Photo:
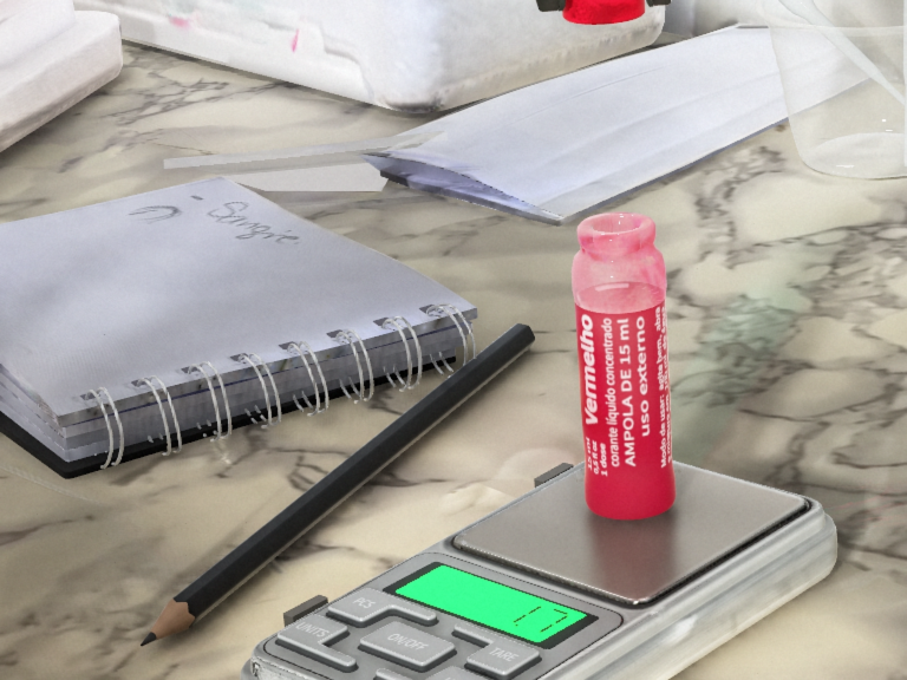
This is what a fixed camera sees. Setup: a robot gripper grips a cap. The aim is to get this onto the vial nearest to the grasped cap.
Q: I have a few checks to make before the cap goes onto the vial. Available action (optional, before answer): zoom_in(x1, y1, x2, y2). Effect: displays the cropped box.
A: zoom_in(450, 0, 770, 320)
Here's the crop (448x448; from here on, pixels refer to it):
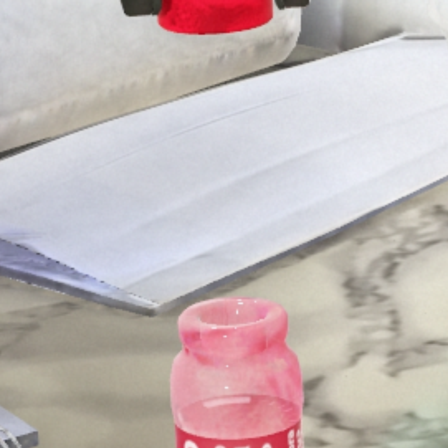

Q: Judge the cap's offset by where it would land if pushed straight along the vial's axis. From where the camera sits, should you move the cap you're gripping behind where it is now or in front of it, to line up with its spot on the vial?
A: In front

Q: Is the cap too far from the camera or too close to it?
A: Too far from the camera, by 5.0 mm.
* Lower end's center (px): (215, 21)
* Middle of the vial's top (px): (232, 313)
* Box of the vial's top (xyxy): [177, 295, 287, 331]
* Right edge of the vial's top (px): (288, 309)
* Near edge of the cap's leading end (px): (216, 34)
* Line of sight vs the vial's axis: 71°
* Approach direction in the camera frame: [0.07, 0.93, 0.36]
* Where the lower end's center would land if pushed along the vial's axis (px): (230, 301)
